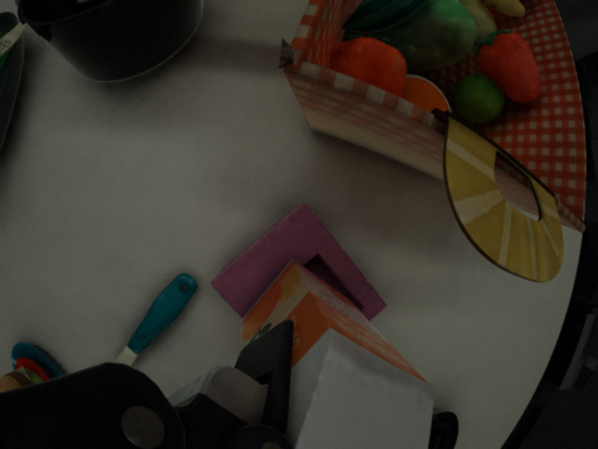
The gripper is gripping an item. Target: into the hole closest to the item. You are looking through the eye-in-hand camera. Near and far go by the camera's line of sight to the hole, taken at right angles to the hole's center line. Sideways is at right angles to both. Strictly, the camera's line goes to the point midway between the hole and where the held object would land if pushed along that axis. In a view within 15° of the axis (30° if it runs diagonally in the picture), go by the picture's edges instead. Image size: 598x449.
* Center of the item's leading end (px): (297, 310)
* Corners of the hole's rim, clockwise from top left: (253, 305), (318, 251), (364, 307), (305, 356)
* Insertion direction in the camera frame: [-0.13, -0.04, 0.99]
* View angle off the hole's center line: 22.9°
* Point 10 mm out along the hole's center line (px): (315, 314)
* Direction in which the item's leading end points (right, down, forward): [-0.14, -0.07, 0.99]
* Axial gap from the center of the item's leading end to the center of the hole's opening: 1.1 mm
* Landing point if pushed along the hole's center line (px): (297, 309)
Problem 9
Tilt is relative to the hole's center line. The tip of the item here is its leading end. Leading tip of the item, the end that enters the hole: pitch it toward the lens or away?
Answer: Away
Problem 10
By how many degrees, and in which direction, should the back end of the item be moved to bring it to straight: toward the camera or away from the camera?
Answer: 1.6°, toward the camera
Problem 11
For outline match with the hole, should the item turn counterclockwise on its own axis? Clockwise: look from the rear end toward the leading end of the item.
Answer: No
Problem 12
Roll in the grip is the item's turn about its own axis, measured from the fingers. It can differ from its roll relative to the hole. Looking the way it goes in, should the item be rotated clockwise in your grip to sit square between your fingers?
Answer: Yes
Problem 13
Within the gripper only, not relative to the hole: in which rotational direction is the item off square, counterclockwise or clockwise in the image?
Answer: Counterclockwise
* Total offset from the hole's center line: 7.4 mm
